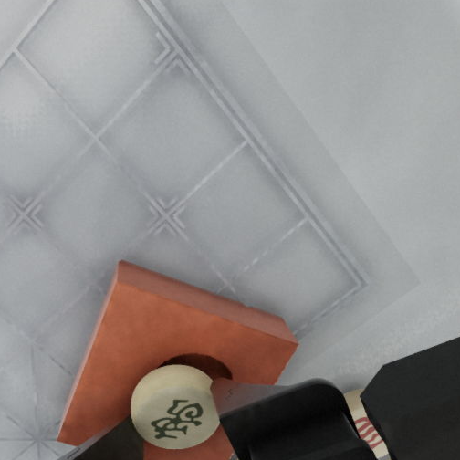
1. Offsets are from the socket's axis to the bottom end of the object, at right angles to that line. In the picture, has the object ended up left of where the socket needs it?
Yes
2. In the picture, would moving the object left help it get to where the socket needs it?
No
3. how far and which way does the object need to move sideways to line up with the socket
7 mm right
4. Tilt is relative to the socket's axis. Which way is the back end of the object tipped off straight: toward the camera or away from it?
The back end is tipped away from the camera.
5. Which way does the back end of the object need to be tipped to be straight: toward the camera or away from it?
The back end needs to be tipped toward the camera.
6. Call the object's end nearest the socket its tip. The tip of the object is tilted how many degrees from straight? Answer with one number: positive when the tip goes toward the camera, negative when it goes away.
+6°
